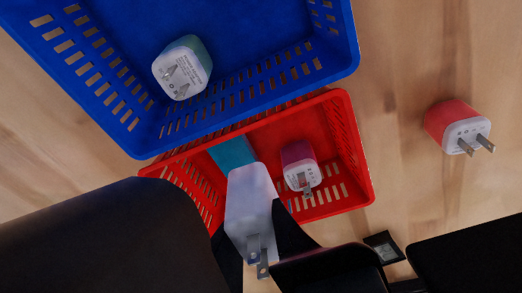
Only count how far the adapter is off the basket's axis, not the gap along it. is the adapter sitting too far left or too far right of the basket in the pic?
too far left
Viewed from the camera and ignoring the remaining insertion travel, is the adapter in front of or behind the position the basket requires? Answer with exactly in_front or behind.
in_front
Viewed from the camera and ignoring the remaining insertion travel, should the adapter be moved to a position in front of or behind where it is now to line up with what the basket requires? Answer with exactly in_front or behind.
behind
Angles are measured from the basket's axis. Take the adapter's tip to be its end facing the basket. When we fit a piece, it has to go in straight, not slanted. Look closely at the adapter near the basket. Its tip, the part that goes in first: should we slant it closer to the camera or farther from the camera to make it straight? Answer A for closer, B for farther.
A
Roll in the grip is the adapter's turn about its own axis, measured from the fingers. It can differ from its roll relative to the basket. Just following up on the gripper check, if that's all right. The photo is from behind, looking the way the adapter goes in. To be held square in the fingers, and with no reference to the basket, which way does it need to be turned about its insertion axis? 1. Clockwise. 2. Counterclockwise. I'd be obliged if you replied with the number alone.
2
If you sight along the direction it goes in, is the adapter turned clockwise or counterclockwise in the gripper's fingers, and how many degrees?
Clockwise, 5 degrees
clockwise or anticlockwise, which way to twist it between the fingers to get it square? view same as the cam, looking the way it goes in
anticlockwise
